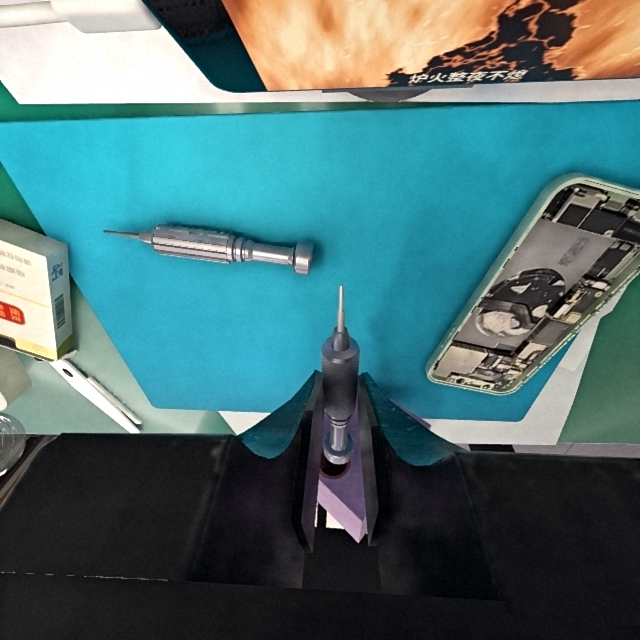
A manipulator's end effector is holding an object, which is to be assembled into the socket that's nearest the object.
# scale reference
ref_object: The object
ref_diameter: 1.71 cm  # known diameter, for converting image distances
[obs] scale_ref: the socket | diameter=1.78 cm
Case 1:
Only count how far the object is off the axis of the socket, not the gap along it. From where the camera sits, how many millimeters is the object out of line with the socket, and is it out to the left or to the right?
3.3 mm, to the right
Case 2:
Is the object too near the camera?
Yes
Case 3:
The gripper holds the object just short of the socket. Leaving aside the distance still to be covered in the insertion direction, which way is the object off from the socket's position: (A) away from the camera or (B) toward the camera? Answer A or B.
B
